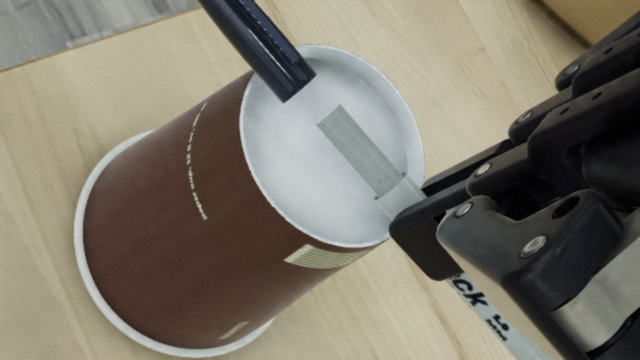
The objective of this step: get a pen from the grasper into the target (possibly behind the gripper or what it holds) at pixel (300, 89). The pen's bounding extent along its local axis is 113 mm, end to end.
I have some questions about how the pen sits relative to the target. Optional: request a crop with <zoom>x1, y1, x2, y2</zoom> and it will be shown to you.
<zoom>250, 60, 400, 210</zoom>
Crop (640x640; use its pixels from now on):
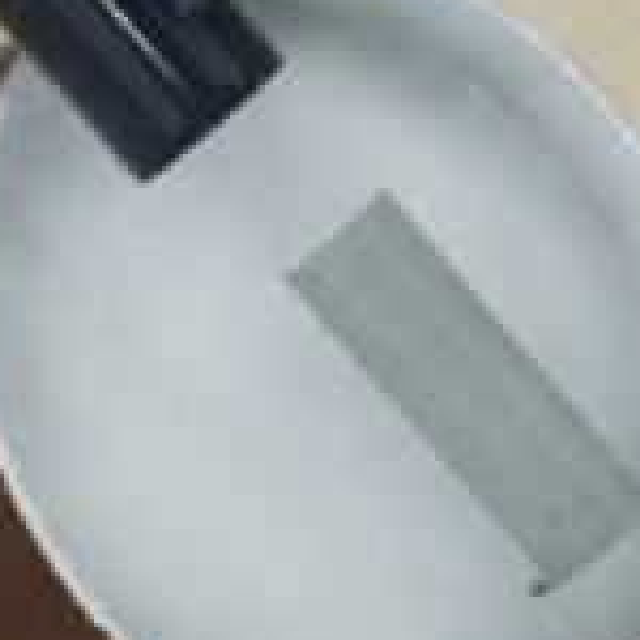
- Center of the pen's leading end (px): (330, 231)
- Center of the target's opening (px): (214, 126)
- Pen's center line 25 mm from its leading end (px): (581, 519)
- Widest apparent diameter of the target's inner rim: 163 px
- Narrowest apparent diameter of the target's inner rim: 5 px
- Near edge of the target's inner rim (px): (215, 127)
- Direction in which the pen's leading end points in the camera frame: [-0.66, -0.75, -0.12]
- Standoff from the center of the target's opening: 10.1 mm
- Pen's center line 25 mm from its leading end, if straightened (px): (579, 521)
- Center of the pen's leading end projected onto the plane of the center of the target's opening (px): (228, 112)
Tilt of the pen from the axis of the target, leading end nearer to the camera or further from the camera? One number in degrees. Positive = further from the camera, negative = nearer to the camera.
0
